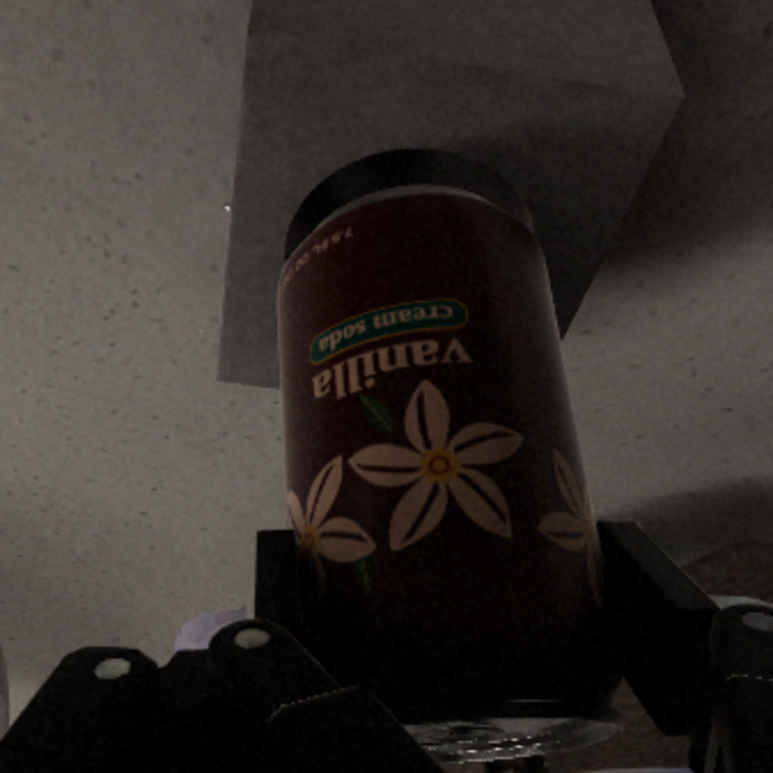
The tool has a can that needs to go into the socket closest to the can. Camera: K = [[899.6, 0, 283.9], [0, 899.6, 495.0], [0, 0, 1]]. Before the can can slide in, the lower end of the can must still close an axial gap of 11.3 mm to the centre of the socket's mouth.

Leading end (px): (405, 258)
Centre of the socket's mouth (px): (407, 259)
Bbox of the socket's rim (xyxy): [285, 148, 534, 349]
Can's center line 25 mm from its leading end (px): (416, 354)
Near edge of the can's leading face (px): (405, 181)
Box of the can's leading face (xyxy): [298, 180, 514, 320]
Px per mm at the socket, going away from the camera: 3.4
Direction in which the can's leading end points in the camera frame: [-0.04, -0.91, 0.40]
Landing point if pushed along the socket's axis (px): (404, 225)
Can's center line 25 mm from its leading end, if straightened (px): (407, 337)
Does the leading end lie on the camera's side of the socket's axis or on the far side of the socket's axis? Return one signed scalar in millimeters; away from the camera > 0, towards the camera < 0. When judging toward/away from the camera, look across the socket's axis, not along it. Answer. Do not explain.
-9.6
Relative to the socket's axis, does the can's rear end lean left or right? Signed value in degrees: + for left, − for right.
-4
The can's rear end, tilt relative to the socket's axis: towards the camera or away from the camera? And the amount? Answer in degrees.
13° away
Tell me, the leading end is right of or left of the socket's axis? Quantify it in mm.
0.5 mm left
